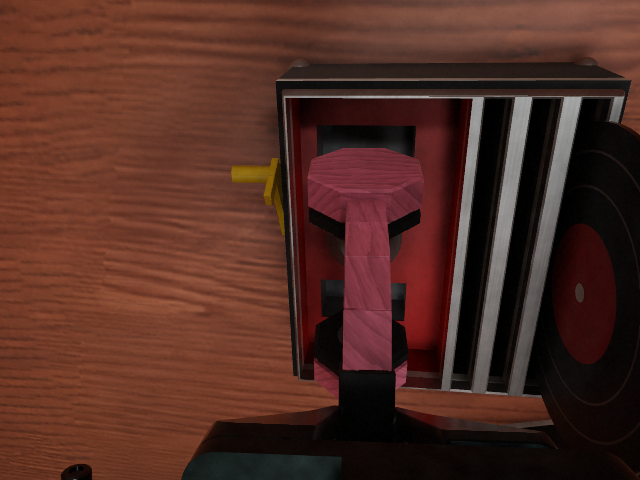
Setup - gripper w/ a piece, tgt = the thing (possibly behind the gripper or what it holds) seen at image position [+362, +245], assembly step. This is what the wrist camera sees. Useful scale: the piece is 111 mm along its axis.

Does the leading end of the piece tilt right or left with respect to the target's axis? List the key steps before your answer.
Leading end at (361, 253)
50 mm back along its center line: (362, 320)
If it were straight, that would be at (354, 313)
The difference has a component of 9.4 px right
At about 2.52 px/mm, that's 9.4 / 2.52 = 3.7 mm
Its rear end leans asin(3.7 / 50) = 4° that way, so its leading end points left
Final answer: left

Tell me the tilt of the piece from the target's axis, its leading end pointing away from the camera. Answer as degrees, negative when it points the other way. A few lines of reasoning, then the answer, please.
Leading end at (361, 253)
50 mm back along its center line: (362, 320)
If it were straight, that would be at (354, 313)
The difference has a component of 6.0 px away from the camera
At about 2.07 px/mm, that's 6.0 / 2.07 = 2.9 mm
Its rear end leans asin(2.9 / 50) = 3° that way, so its leading end points towards the camera
Final answer: -3

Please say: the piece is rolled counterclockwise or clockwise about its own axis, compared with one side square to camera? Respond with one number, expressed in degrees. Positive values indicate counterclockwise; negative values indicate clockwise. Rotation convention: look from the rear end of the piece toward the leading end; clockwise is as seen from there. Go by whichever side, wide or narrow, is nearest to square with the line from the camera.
-2
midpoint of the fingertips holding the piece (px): (364, 427)
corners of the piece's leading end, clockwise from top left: (339, 147), (388, 147), (379, 339), (339, 338)
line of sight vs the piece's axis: 32°
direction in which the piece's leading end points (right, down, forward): [0.06, -0.51, 0.86]
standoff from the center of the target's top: 5.6 mm
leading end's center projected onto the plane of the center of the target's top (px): (362, 248)
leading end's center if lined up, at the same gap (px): (362, 250)
